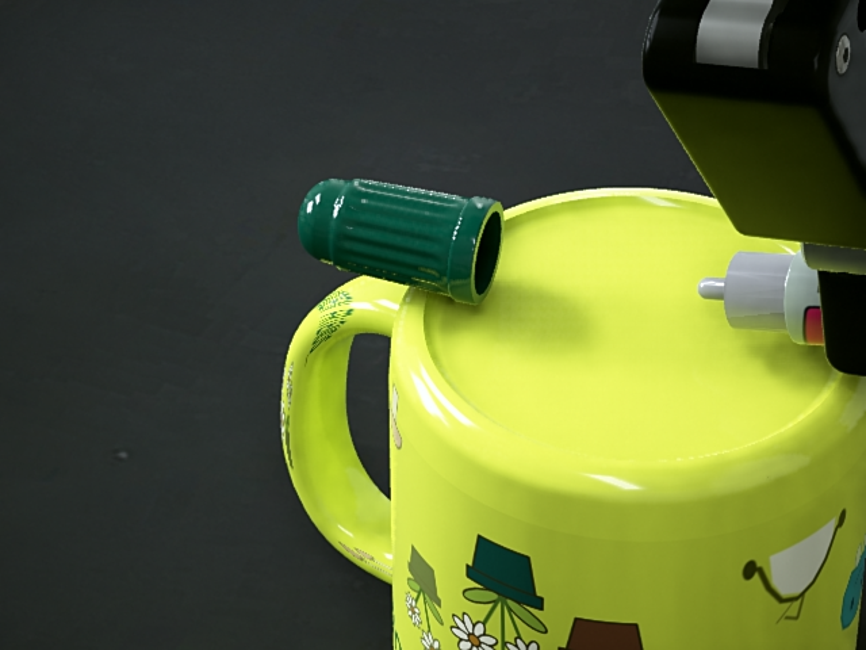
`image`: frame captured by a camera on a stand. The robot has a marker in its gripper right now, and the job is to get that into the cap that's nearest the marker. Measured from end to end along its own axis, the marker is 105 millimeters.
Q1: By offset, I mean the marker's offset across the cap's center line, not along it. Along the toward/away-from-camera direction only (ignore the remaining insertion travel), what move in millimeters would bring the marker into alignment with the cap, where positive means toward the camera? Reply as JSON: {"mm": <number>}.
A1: {"mm": 4}
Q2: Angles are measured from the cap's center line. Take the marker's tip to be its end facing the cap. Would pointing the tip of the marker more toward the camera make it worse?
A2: No
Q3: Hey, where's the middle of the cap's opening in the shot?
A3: (487, 253)
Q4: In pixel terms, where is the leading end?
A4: (697, 288)
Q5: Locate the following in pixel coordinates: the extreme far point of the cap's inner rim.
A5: (498, 255)
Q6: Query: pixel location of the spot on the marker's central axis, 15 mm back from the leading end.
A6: (779, 292)
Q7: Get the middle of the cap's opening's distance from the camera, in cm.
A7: 55.4 cm
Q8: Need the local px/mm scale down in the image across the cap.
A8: 5.8
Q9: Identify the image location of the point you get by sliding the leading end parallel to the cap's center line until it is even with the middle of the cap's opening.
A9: (495, 246)
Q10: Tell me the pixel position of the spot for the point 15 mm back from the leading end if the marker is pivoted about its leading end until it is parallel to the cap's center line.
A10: (782, 305)
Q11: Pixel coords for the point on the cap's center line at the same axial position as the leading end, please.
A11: (691, 295)
